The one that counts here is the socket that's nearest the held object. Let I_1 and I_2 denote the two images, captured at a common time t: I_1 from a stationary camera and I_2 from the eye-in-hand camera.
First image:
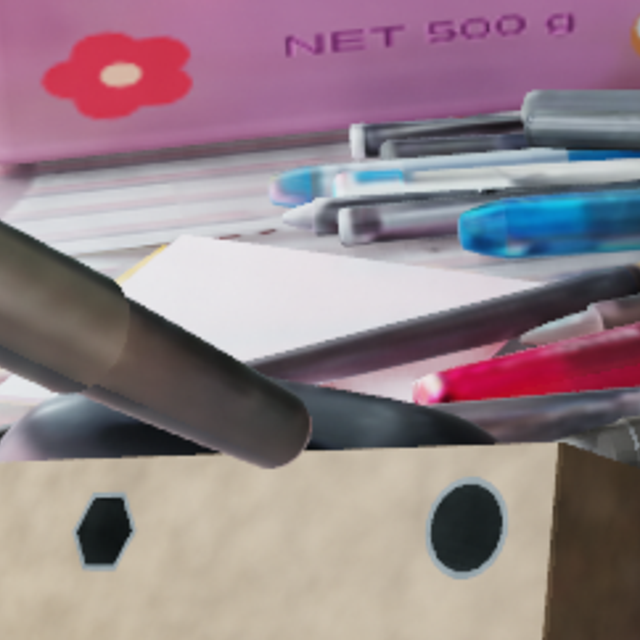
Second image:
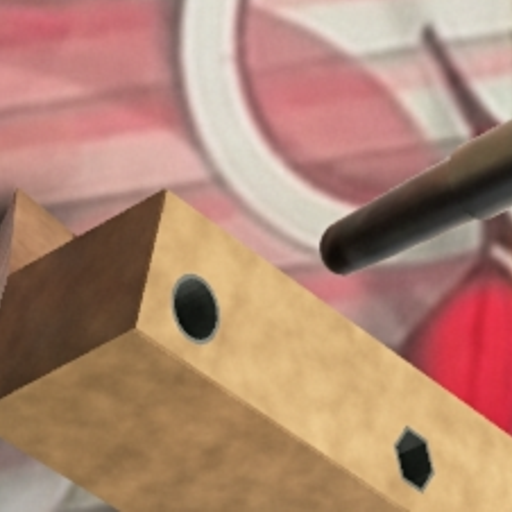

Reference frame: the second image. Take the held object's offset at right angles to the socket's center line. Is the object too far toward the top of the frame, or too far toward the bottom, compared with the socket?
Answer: Too far toward the bottom

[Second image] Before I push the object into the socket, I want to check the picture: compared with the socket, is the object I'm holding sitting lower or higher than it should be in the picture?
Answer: lower

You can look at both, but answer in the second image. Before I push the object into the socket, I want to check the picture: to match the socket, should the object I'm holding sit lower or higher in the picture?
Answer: higher

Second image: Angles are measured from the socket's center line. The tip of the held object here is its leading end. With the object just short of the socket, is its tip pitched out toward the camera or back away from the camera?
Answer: Back away from the camera

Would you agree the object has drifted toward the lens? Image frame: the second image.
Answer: Yes

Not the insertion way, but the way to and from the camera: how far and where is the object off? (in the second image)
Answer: 2.7 mm too close to the camera

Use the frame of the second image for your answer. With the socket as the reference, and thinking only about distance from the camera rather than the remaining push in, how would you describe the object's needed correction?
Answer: Further from the camera
